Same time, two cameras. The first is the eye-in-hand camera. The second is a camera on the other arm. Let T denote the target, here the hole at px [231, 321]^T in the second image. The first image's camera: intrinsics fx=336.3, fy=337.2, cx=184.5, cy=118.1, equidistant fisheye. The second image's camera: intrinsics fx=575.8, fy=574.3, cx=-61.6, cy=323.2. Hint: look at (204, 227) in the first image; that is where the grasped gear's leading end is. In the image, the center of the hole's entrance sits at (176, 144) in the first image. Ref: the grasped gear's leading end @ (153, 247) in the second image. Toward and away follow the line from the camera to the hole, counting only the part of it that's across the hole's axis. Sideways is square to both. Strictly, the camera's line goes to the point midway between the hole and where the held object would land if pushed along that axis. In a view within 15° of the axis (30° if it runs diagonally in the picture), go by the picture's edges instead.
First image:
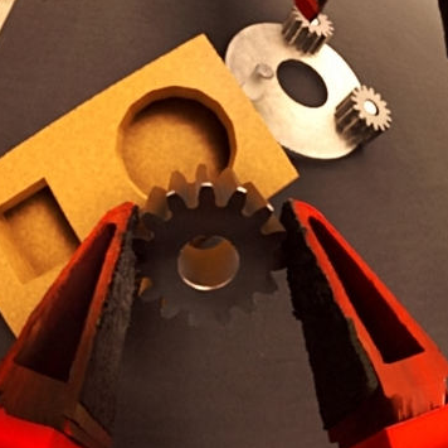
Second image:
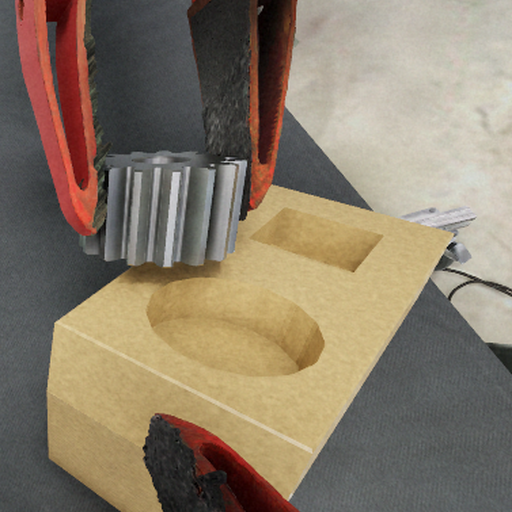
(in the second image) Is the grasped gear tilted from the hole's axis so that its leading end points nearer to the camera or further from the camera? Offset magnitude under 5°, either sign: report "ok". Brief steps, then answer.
If it were straight, the grasped gear would be seen about 62° from end-on
It's seen about 75° from end-on
Its rear end leans 75 - 62 = 13° further from the camera, so its leading end points nearer to the camera
=> nearer
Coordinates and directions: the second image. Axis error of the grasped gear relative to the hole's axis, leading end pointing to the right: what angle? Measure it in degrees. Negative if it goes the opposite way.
8
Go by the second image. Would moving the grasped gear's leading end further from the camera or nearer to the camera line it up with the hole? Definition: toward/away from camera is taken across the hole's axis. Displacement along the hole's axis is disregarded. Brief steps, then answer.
Leading end at (153, 247), hole at (231, 321)
Gap along the axis ≈ 8.5 mm
Pushed straight in, it lands at (148, 271)
Its miss has a component of 31.0 px further from the camera
Scale that way ≈ 1.89 px/mm
Offset = 31.0 / 1.89 = 16.4 mm
=> nearer
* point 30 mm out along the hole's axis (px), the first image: (175, 129)
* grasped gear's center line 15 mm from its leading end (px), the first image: (206, 247)
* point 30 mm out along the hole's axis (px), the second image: (266, 220)
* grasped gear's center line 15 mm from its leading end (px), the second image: (158, 195)
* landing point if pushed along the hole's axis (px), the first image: (202, 225)
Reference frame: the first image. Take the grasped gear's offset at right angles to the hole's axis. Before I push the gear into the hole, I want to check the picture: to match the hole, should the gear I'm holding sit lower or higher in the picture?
higher
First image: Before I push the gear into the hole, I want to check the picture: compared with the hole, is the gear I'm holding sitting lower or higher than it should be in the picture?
lower
